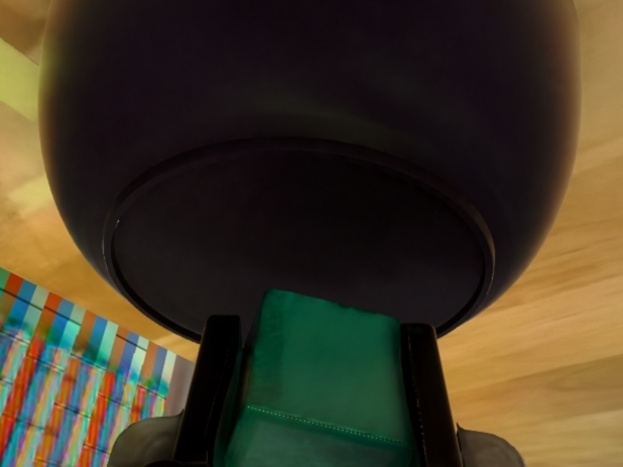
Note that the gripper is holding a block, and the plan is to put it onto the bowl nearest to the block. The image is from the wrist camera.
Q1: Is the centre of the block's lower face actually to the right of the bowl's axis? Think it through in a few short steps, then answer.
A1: Leading end at (319, 337), bowl at (296, 277)
Gap along the axis ≈ 23.7 mm
Pushed straight on, it lands at (323, 254)
Its miss has a component of 25.2 px right
Scale that way ≈ 3.75 px/mm
Offset = 25.2 / 3.75 = 6.7 mm
Answer: Yes

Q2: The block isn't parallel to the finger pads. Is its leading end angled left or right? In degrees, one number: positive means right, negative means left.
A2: 1

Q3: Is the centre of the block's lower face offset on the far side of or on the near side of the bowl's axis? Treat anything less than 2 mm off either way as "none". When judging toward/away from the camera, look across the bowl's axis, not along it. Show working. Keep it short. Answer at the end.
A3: Leading end at (319, 337), bowl at (296, 277)
Gap along the axis ≈ 23.7 mm
Pushed straight on, it lands at (323, 254)
Its miss has a component of 24.4 px to the near side
Scale that way ≈ 2.07 px/mm
Offset = 24.4 / 2.07 = 11.8 mm
Answer: Near side

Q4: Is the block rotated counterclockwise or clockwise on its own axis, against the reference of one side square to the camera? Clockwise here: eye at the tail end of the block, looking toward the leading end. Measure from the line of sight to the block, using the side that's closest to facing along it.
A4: Clockwise

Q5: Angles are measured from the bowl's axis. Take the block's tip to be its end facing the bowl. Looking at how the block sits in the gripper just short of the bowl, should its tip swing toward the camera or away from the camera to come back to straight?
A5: Its tip should swing 18° toward the camera.

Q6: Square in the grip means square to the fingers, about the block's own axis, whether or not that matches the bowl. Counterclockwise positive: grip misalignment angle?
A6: -16°

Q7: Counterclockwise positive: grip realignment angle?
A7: +16°

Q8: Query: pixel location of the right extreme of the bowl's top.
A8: (478, 289)

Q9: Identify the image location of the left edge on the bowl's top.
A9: (115, 266)

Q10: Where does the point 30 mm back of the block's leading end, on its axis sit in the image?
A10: (314, 448)

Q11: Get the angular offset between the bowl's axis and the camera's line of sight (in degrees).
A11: 58°

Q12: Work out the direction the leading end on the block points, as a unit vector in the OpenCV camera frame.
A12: [0.06, -0.57, 0.82]

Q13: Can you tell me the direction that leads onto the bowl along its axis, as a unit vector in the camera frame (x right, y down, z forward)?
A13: [0.06, -0.79, 0.60]

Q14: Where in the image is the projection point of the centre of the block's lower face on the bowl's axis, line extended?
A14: (290, 357)
